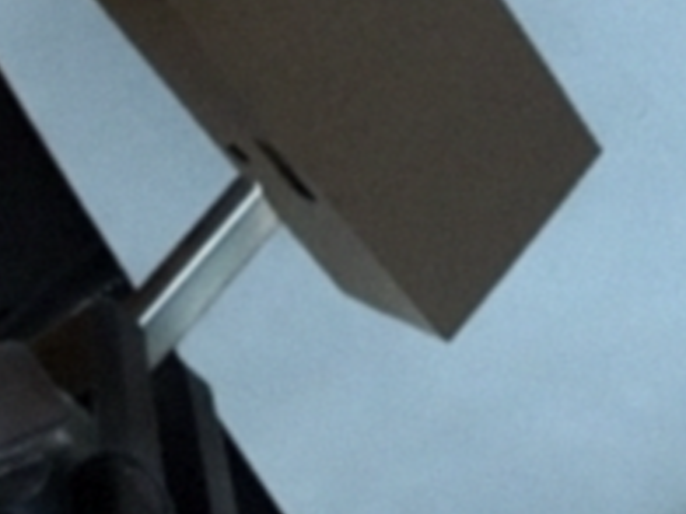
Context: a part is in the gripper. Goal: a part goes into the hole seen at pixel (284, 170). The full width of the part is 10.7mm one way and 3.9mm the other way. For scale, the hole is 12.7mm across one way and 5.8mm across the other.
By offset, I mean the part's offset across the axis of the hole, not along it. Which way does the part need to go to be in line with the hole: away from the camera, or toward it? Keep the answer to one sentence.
It needs to go away from the camera.

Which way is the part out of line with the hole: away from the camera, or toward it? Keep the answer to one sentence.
It is out of line toward the camera.
